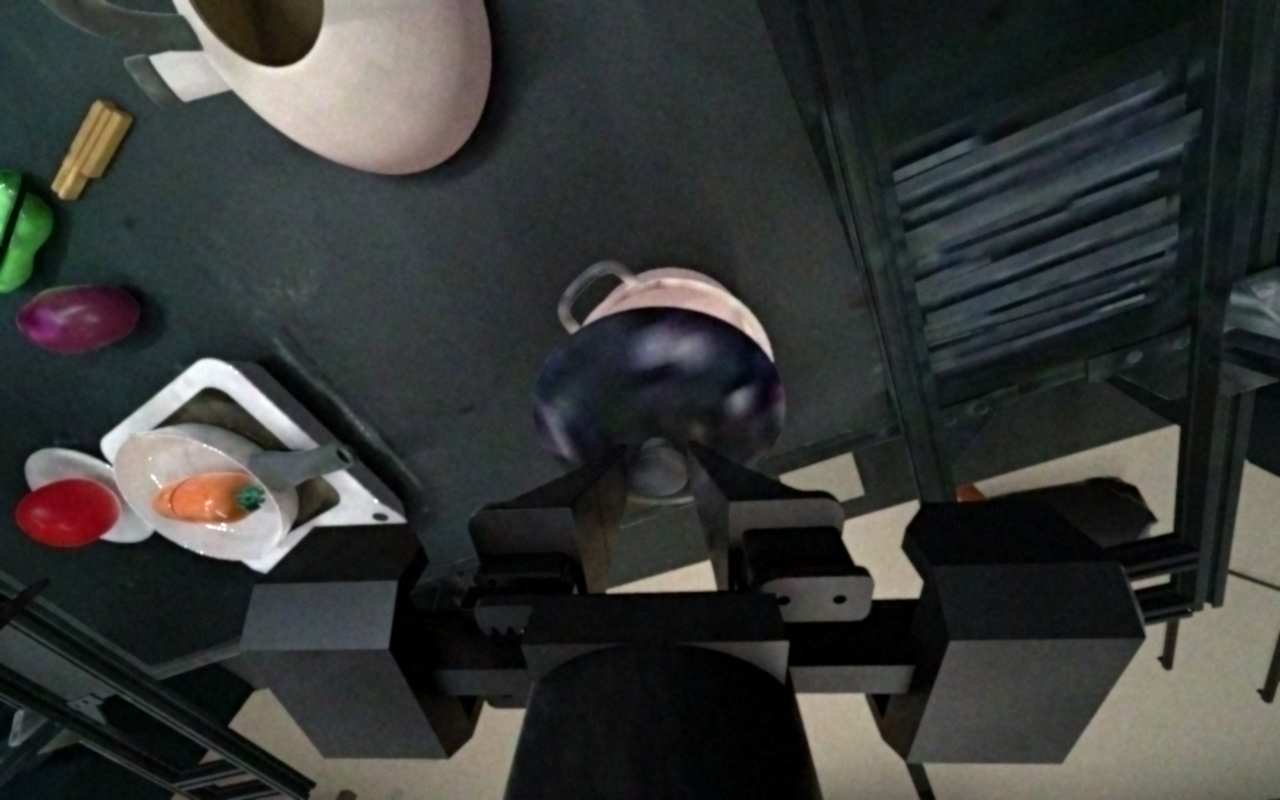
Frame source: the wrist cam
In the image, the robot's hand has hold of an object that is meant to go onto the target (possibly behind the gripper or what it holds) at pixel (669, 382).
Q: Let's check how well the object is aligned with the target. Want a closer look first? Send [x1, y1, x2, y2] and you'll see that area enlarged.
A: [410, 200, 840, 630]
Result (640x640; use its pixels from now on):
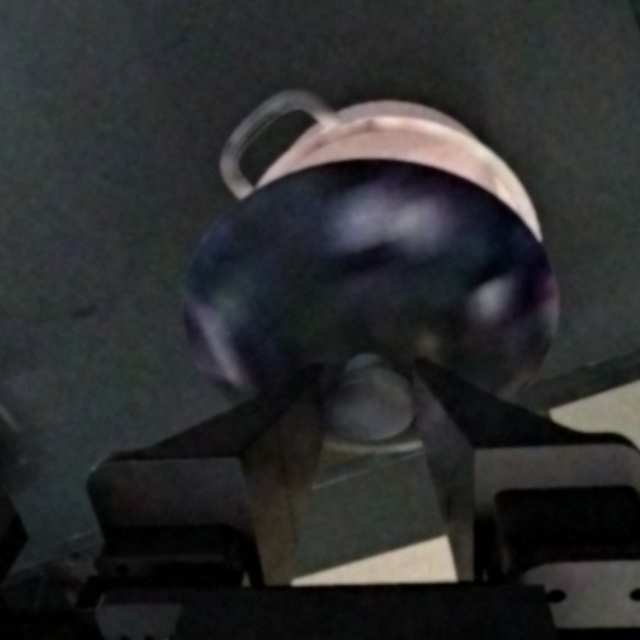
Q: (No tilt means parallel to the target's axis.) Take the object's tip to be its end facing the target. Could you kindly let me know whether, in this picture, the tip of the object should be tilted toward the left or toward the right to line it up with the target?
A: The tip should be tilted toward the right.
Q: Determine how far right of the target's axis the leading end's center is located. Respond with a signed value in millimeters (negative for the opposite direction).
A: -5.8
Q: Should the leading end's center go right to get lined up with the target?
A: yes
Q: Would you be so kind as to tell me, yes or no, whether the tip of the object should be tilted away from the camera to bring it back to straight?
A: Yes
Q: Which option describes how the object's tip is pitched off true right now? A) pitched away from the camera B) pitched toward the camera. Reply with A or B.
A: B
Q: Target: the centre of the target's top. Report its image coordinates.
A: (386, 271)
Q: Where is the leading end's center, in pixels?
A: (368, 327)
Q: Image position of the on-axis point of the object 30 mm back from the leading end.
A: (369, 398)
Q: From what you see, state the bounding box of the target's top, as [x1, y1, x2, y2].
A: [235, 116, 541, 396]
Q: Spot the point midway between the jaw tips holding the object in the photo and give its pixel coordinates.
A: (374, 371)
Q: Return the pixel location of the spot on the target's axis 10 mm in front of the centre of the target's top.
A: (386, 283)
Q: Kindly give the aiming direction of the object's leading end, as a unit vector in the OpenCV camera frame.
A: [0.02, -0.61, 0.80]
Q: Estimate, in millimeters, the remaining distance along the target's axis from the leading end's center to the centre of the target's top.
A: 39.6 mm
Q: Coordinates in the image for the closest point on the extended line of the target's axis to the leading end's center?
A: (387, 325)
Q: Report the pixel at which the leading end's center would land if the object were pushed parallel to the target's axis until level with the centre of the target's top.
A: (370, 273)
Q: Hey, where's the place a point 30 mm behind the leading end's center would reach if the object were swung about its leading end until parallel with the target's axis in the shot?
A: (366, 383)
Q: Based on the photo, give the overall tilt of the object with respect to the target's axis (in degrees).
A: 10 degrees
